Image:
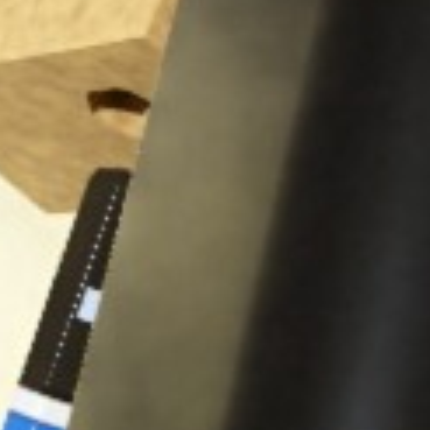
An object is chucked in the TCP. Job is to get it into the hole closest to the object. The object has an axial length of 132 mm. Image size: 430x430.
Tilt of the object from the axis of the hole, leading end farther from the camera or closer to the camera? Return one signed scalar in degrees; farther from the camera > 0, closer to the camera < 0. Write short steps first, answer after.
If it were straight, the object would be seen about 65° from end-on
It's seen about 85° from end-on
Its back end leans 85 - 65 = 20° farther from the camera, so its leading end points closer to the camera
Final answer: -20
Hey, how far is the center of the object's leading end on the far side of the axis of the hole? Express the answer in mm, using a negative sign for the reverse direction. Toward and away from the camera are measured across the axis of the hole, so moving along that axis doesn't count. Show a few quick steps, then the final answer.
Leading end at (134, 172), hole at (126, 112)
Gap along the axis ≈ 8.9 mm
Pushed straight in, it lands at (165, 95)
Its miss has a component of 30.3 px closer to the camera
Scale that way ≈ 4.71 px/mm
Offset = 30.3 / 4.71 = 6.4 mm
Final answer: -6.4
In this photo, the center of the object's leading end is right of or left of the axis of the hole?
right
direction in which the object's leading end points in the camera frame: [0.32, -0.95, -0.05]
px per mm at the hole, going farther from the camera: 4.5
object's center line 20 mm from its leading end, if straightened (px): (59, 354)
